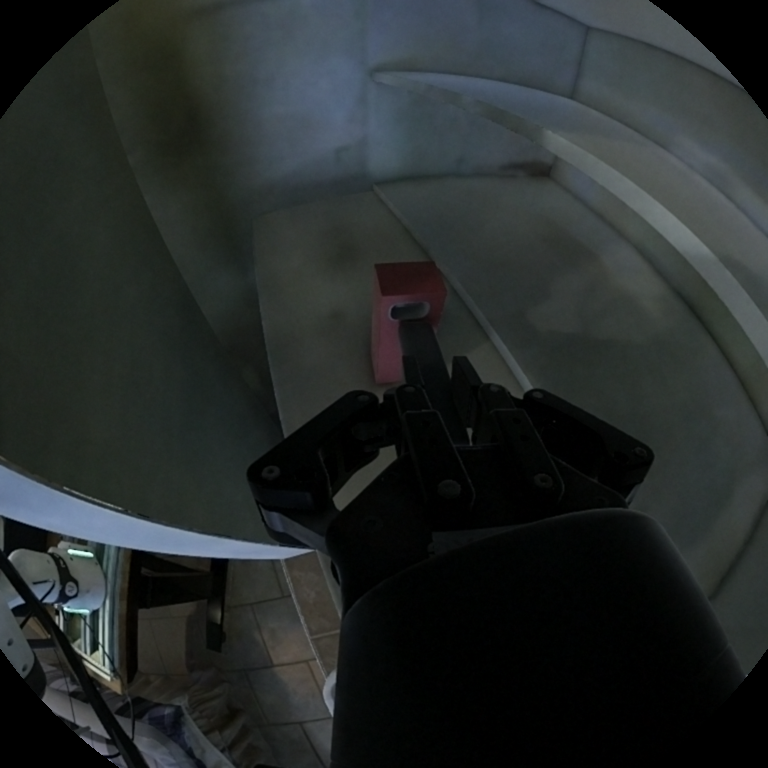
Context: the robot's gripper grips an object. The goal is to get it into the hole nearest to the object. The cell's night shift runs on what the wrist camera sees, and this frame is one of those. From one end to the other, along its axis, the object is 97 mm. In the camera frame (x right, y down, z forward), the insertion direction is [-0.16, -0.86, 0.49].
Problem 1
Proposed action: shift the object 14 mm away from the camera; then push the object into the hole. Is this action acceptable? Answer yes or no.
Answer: No. That move goes the wrong way. Tilt the object's rear end 11 degrees away from the camera, pivoting on its leading end. Shift the object 14 mm toward the camera. Then slide it straight in.
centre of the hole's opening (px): [409, 311]
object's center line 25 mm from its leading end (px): [421, 352]
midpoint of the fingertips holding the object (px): [434, 373]
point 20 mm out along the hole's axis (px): [416, 335]
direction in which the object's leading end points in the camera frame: [-0.11, -0.75, 0.65]
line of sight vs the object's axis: 41 degrees
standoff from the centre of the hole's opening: 3 mm
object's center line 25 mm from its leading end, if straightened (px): [422, 357]
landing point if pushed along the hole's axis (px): [413, 324]
